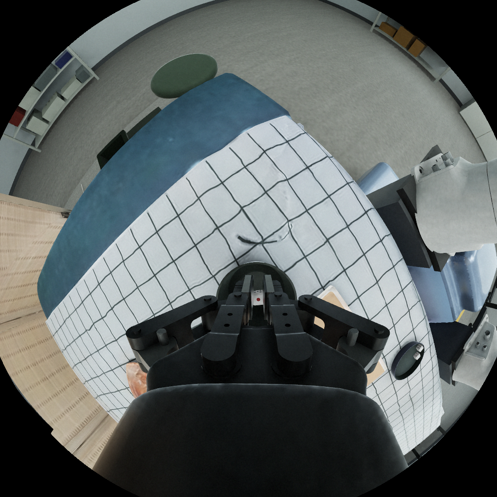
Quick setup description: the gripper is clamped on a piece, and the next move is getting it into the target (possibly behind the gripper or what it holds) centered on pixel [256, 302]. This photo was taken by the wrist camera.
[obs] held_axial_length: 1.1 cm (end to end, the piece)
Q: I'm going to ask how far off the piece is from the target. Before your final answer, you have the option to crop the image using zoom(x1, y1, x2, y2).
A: zoom(150, 210, 330, 390)
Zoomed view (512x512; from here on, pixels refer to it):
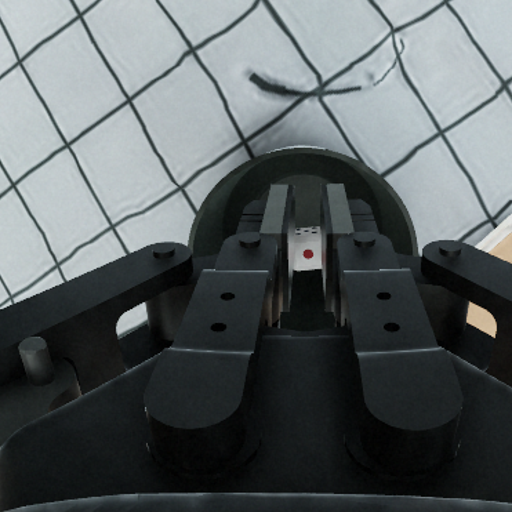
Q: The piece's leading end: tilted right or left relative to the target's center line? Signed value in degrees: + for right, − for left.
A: 1.4
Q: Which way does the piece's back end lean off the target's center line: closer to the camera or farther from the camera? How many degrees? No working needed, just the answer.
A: farther, 2.8 degrees
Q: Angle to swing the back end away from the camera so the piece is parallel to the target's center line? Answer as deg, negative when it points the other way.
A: -2.8
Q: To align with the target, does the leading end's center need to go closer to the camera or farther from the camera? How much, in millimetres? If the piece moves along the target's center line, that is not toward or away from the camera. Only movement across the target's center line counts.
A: farther, 7.2 mm
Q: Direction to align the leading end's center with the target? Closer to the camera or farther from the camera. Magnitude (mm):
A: farther, 7.2 mm
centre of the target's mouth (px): (302, 263)
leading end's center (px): (308, 242)
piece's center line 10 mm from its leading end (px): (308, 252)
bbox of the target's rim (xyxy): [192, 153, 412, 362]
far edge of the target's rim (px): (305, 362)
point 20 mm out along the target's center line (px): (302, 284)
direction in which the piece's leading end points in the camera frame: [0.06, -0.05, 1.00]
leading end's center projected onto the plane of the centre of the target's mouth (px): (308, 242)
